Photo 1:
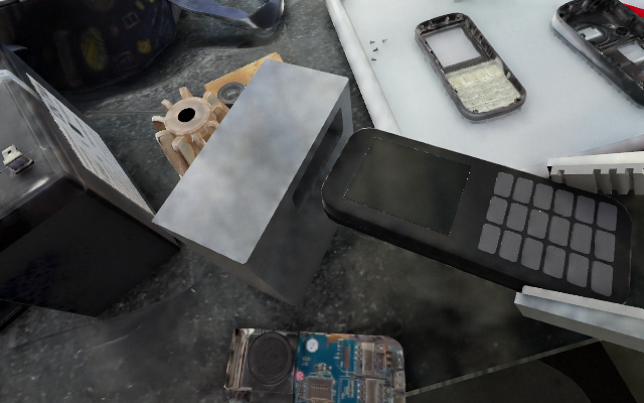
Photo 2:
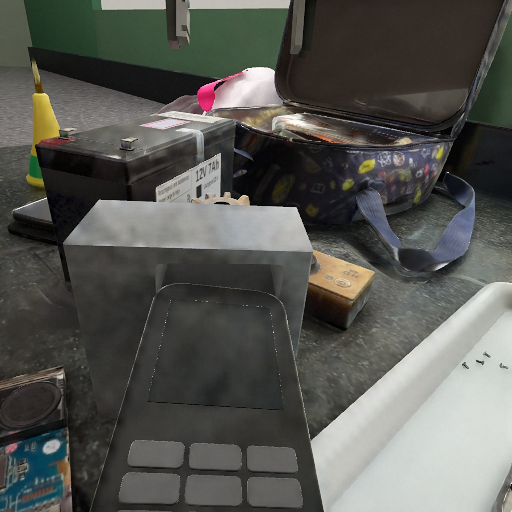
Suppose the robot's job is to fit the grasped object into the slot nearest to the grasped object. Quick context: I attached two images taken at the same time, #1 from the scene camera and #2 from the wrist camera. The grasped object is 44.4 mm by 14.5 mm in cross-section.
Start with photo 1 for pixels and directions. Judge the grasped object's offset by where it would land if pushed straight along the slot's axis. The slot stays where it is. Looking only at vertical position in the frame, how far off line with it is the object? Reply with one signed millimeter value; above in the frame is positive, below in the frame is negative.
-1.1 mm

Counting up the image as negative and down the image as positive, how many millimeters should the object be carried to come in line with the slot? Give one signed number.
-1.1 mm

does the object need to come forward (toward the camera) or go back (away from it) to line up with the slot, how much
forward, 2.9 mm
